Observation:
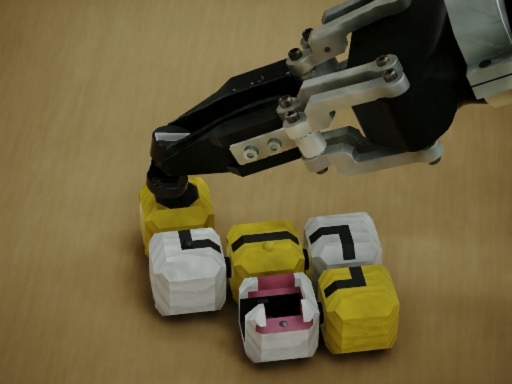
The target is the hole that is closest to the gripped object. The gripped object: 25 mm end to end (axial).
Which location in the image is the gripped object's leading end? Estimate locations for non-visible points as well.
(165, 187)
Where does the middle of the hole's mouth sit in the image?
(176, 193)
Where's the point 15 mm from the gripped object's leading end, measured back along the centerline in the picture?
(170, 157)
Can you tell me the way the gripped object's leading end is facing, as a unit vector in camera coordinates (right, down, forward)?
[-0.14, 0.81, 0.57]
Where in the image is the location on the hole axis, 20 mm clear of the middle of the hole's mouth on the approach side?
(175, 156)
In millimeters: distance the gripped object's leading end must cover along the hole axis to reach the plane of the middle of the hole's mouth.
7.5 mm
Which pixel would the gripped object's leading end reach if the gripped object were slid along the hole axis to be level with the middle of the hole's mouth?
(166, 201)
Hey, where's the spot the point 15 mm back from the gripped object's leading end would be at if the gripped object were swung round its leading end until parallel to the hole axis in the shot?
(165, 159)
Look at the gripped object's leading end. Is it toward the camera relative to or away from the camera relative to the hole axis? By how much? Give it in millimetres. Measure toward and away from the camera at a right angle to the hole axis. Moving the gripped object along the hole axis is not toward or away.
toward, 4.9 mm
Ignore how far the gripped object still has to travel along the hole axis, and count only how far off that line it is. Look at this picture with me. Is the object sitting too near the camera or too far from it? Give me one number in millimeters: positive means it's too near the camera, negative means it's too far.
+4.9 mm
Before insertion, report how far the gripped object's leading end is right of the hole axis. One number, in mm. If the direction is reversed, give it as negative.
-4.2
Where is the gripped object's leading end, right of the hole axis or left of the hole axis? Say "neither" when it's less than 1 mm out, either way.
left
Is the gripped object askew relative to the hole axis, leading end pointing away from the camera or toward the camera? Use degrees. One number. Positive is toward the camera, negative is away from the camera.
+6
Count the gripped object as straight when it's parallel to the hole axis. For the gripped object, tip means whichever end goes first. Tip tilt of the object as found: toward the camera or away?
As found, the tip is tilted 6° toward the camera.
